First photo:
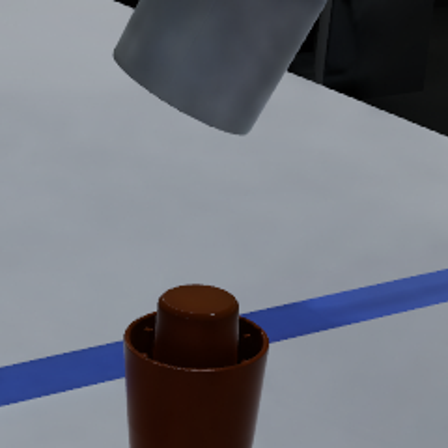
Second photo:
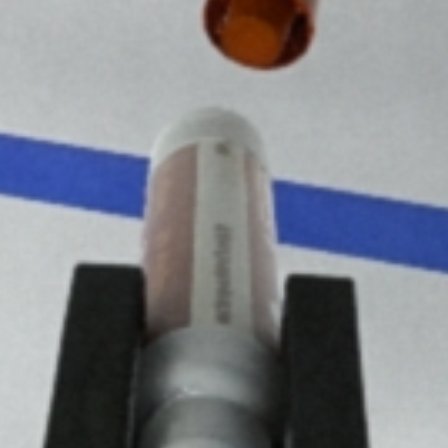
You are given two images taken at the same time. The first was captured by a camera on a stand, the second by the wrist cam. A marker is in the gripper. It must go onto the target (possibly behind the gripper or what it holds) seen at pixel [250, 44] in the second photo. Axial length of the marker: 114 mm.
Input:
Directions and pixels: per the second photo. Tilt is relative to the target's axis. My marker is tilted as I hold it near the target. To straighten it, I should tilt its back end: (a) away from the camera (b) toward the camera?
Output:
a
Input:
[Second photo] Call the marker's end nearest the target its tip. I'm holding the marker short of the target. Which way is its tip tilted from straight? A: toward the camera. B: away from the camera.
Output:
B
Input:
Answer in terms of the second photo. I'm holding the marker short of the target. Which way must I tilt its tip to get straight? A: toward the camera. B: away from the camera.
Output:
A
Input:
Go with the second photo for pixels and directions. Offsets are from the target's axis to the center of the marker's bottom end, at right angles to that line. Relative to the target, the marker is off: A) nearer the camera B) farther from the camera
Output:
B
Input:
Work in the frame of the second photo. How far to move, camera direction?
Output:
3 mm toward the camera.
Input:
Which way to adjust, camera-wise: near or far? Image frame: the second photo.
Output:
Near.
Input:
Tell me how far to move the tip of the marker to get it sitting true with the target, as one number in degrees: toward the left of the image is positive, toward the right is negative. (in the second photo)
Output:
-5.4°
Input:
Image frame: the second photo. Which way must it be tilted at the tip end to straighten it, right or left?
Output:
right
